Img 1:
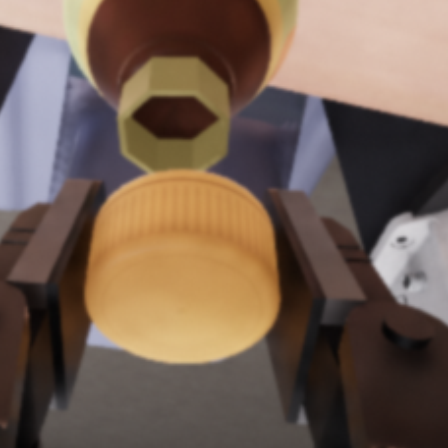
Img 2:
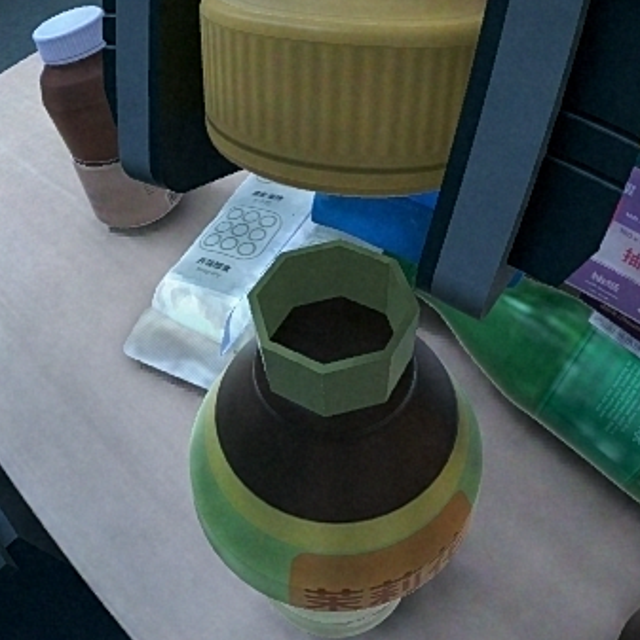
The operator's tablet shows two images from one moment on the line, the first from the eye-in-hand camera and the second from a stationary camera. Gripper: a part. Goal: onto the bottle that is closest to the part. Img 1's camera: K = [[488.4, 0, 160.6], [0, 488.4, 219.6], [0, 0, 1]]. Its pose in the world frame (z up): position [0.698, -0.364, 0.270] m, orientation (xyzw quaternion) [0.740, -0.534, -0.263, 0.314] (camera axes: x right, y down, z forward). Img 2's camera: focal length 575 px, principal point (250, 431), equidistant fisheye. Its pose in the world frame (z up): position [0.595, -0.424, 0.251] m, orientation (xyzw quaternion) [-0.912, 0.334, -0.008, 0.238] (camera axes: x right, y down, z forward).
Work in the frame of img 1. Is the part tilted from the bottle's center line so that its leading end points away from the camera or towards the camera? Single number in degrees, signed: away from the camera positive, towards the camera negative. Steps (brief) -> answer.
If it were straight, the part would be seen about 50° from end-on
It's seen about 43° from end-on
Its rear end leans 50 - 43 = 7° towards the camera, so its leading end points away from the camera
So: 7
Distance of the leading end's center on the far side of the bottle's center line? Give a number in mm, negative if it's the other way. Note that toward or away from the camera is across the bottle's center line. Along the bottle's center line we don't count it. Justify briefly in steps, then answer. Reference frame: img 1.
Img 1: leading end at (182, 239), bottle at (173, 137)
Img 2: leading end at (352, 124), bottle at (332, 299)
Let g be the gap along the axis, d the offset away from img 1's camera, and s the offset to the right in img 1
s ≈ 2.8 mm
In img 1 it looks 17.9 mm out along the axis: 0.62 g + 0.78 d - 0.02 s = 17.9
In img 2 it looks 19.8 mm out along the axis: 0.63 g - 0.65 d - 0.42 s = 19.8
Solving: g = 31.3 mm, d = -1.9 mm
So: -1.9
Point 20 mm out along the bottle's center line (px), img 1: (169, 201)
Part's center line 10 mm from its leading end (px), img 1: (181, 281)
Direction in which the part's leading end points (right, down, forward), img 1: [0.05, -0.65, 0.76]
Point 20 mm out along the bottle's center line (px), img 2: (326, 200)
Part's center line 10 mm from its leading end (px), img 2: (355, 42)
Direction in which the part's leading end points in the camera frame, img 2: [0.07, 0.54, 0.84]
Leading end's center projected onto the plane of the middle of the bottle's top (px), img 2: (354, 298)
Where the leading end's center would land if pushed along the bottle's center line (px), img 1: (186, 130)
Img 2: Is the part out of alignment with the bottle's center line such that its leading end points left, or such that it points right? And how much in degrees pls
4° left
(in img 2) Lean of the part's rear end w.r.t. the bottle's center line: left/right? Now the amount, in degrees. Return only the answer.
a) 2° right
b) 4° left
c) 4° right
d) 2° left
c
